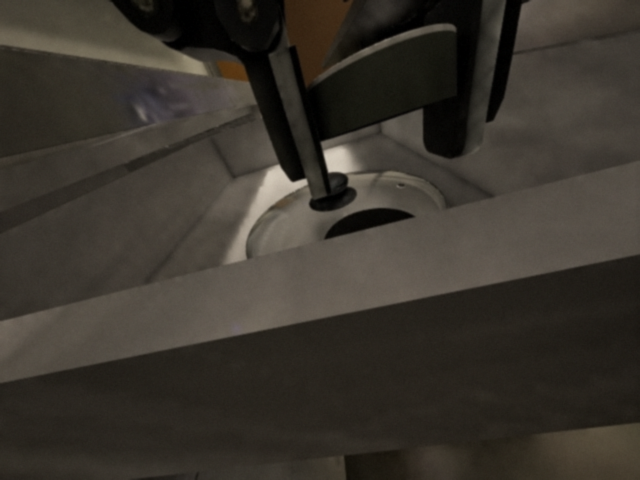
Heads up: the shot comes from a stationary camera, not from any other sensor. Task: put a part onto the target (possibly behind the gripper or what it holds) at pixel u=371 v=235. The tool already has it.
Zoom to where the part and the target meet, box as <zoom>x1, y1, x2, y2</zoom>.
<zoom>250, 0, 600, 350</zoom>
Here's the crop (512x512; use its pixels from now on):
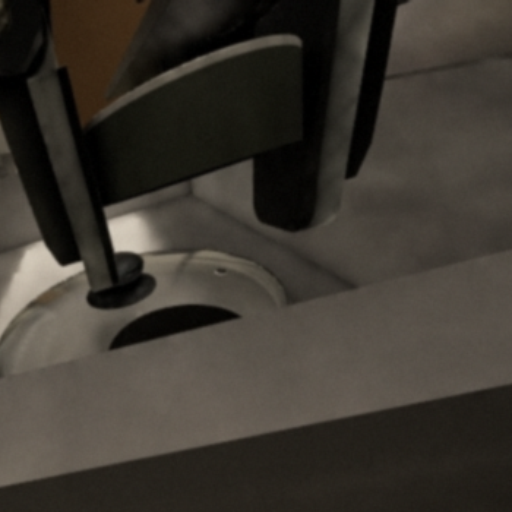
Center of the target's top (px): (177, 343)
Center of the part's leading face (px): (186, 179)
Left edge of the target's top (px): (107, 351)
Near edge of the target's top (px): (181, 400)
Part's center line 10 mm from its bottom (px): (178, 123)
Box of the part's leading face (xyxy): [96, 139, 301, 209]
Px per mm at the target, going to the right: 3.8
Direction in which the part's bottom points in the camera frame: [0.28, 0.86, 0.41]
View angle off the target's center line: 51°
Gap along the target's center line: 38 mm
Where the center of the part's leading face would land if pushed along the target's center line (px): (198, 324)
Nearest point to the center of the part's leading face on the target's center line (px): (156, 196)
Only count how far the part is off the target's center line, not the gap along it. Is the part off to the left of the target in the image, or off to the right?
It's off to the right.
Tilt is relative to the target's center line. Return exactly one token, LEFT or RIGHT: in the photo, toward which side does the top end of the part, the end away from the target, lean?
LEFT
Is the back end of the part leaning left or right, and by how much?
Left, 3°
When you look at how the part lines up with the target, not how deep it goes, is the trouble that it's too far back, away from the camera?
Yes
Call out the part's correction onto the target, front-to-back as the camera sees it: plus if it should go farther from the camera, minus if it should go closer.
-8 mm
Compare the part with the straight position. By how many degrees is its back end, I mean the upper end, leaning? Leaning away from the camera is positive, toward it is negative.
+12°
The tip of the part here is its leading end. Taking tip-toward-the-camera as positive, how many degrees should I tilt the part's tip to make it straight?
-12 degrees
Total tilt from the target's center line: 12°
